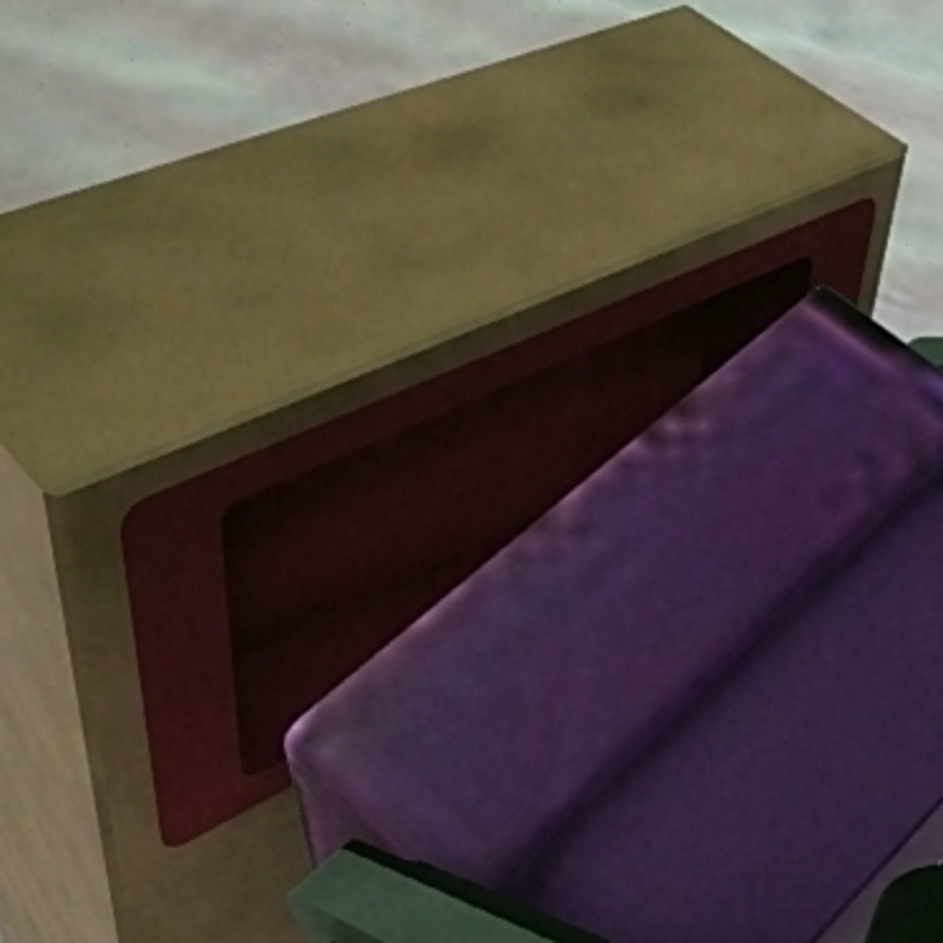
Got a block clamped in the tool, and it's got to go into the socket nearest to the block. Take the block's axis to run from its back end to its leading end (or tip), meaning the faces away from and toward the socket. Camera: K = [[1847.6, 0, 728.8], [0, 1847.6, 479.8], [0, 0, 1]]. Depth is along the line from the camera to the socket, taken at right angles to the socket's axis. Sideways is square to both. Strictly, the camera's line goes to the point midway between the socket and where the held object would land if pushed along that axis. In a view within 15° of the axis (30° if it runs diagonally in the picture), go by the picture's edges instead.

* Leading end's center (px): (576, 582)
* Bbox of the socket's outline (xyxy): [219, 251, 815, 782]
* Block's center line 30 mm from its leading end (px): (836, 800)
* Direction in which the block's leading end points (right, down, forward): [-0.75, -0.59, 0.31]
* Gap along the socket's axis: 10.7 mm
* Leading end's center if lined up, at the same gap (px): (614, 571)
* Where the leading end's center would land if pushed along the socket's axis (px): (502, 514)

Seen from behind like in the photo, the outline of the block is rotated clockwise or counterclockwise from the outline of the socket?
counterclockwise

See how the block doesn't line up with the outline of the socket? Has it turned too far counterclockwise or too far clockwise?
counterclockwise

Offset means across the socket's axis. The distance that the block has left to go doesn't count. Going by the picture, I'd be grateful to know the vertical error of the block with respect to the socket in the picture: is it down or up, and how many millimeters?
Down, 3.0 mm

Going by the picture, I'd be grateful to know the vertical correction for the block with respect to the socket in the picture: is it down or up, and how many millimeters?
Up, 3.0 mm

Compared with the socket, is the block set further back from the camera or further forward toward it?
Further forward

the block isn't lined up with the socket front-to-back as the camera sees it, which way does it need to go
back, away from the camera

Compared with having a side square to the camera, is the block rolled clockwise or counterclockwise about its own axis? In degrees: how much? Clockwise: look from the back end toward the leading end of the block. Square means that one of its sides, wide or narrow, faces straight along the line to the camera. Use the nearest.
Clockwise, 25 degrees

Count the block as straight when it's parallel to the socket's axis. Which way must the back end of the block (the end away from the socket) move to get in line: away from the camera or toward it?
Toward it

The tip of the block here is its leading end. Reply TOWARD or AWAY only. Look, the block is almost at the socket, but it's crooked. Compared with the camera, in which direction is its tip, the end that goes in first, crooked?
TOWARD
